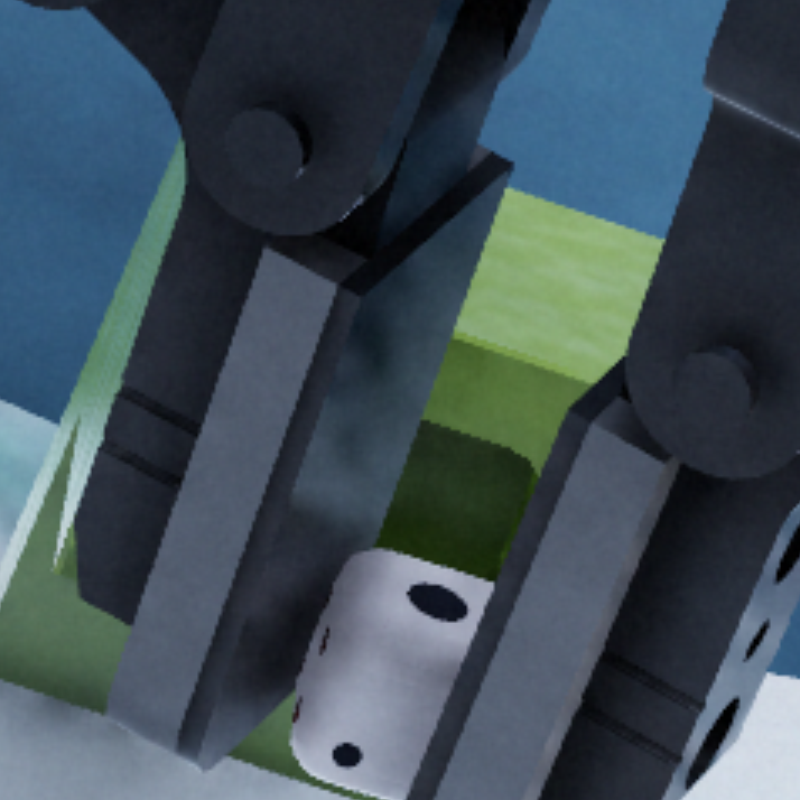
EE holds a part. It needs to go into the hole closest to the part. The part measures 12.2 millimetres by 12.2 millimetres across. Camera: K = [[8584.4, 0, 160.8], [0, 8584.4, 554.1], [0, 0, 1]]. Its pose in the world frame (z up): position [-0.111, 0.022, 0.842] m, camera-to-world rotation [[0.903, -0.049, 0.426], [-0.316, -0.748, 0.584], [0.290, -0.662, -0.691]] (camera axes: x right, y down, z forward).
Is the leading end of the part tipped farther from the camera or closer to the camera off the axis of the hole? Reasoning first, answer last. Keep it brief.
If it were straight, the part would be seen about 26° from end-on
It's seen about 32° from end-on
Its back end leans 32 - 26 = 6° farther from the camera, so its leading end points closer to the camera
=> closer
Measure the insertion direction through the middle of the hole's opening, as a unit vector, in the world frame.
[0.46, 0.83, -0.32]
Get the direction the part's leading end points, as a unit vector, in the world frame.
[0.44, 0.87, -0.22]
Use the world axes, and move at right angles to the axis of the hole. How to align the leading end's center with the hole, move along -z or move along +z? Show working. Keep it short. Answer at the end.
Move right ≈ -0.3 mm, along [0.88, -0.40, 0.25]
Move farther from the camera ≈ 2.5 mm, along [0.08, -0.40, -0.92]
z: -0.3 × 0.25 + 2.5 × -0.92 = -2.4 mm
=> -z
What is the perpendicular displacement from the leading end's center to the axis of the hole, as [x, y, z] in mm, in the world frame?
[-0.1, -0.8, -2.3]
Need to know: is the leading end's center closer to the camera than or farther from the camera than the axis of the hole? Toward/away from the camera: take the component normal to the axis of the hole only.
closer
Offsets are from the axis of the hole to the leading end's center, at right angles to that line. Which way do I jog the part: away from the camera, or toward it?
away
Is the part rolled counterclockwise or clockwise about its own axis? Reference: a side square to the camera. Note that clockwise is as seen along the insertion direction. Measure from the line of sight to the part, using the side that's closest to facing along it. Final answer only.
clockwise
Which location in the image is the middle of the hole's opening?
(414,520)
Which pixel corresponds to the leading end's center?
(410,628)
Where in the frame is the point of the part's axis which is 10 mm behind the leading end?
(403,714)
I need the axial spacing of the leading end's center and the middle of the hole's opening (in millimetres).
20.8 mm
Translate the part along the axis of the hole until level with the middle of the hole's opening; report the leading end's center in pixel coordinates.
(422,487)
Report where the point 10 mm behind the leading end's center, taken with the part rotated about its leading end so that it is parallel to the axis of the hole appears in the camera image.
(403,699)
